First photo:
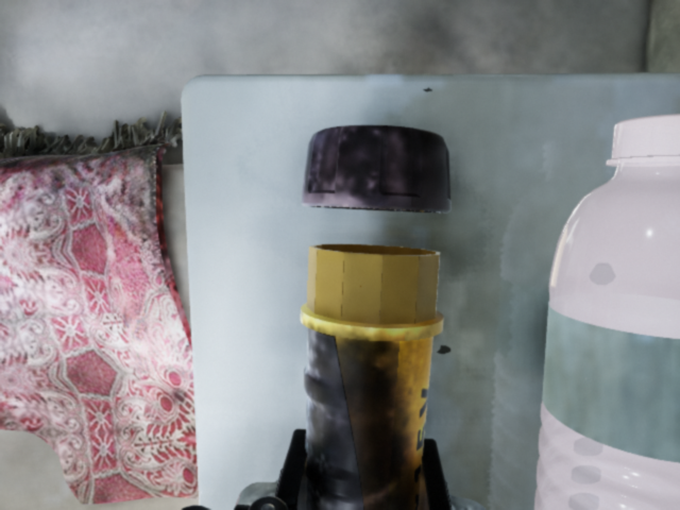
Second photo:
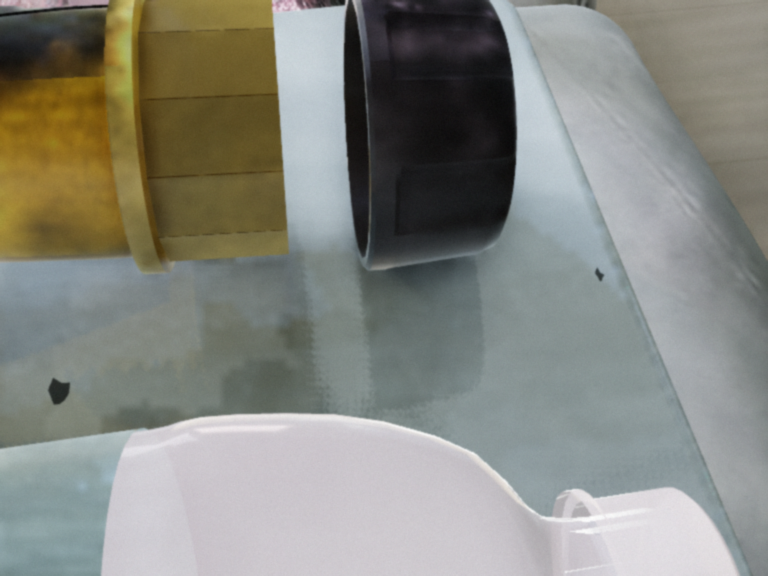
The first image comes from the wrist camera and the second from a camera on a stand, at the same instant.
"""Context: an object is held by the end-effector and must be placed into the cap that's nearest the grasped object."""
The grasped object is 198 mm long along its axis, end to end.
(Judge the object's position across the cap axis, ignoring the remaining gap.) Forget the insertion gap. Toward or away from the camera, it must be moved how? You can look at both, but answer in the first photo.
Away from the camera
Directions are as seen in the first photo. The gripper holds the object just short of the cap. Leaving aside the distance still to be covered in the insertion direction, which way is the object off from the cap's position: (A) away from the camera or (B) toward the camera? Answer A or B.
B
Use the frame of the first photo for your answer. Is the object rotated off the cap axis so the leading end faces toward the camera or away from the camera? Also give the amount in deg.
0°
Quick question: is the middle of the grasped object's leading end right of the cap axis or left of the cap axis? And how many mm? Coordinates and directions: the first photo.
0.6 mm right
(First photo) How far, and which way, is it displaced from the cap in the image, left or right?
0.6 mm right
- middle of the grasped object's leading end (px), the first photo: (374, 249)
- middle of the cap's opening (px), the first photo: (375, 209)
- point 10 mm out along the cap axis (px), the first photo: (373, 237)
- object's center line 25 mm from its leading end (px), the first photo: (371, 319)
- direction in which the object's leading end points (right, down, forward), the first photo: [0.05, -0.99, -0.09]
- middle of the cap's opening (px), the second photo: (355, 132)
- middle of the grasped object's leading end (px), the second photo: (280, 128)
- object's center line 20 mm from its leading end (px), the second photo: (168, 133)
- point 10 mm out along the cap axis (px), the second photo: (301, 134)
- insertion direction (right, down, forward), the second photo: [0.99, -0.07, 0.11]
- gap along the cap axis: 13.8 mm
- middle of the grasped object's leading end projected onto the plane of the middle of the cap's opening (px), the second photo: (356, 124)
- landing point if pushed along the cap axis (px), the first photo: (377, 209)
